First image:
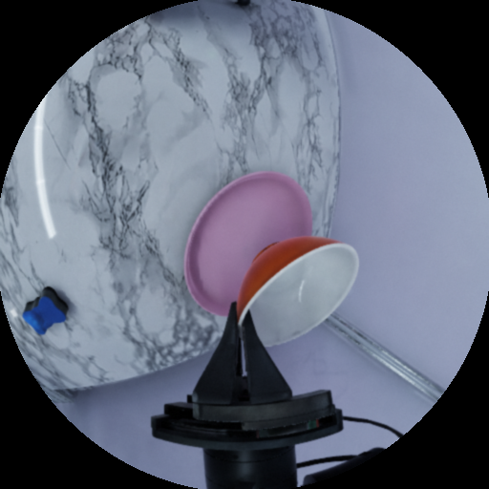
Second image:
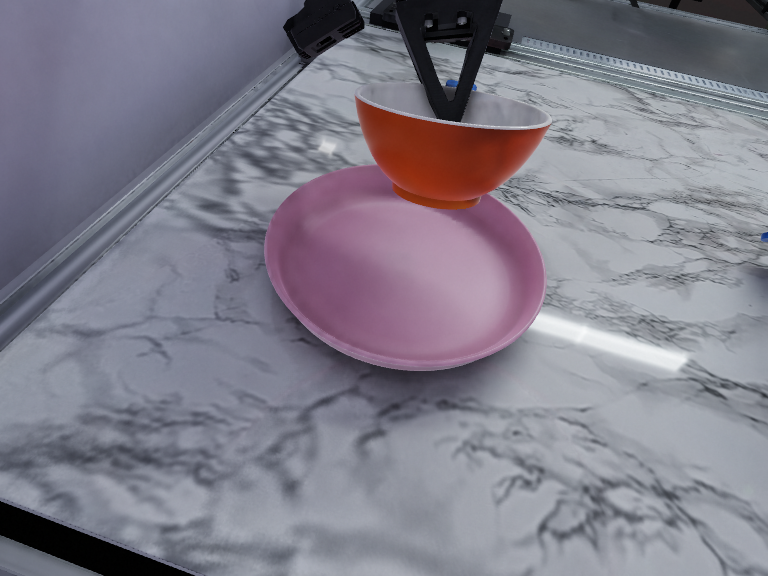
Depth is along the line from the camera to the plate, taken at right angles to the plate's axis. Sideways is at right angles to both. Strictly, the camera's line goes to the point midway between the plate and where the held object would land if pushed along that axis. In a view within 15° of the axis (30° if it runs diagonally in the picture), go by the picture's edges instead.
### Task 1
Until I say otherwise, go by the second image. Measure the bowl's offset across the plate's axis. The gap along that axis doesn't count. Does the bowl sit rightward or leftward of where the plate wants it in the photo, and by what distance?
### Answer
Rightward, 10 mm
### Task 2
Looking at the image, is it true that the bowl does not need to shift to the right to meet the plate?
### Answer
Yes
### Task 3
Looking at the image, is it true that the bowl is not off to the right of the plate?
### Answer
No
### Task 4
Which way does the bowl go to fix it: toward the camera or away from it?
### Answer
Toward the camera, 15 mm.
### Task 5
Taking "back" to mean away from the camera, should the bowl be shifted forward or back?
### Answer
forward
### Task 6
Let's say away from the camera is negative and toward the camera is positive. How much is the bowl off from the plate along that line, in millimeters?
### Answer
-15 mm
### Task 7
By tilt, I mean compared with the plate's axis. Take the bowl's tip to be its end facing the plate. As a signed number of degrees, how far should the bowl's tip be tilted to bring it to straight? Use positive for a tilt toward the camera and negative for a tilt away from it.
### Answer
-15°
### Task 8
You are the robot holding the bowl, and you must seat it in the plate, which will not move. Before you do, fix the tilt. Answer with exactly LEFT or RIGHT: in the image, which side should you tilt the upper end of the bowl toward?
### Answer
RIGHT
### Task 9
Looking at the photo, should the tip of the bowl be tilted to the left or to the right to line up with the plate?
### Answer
To the left.
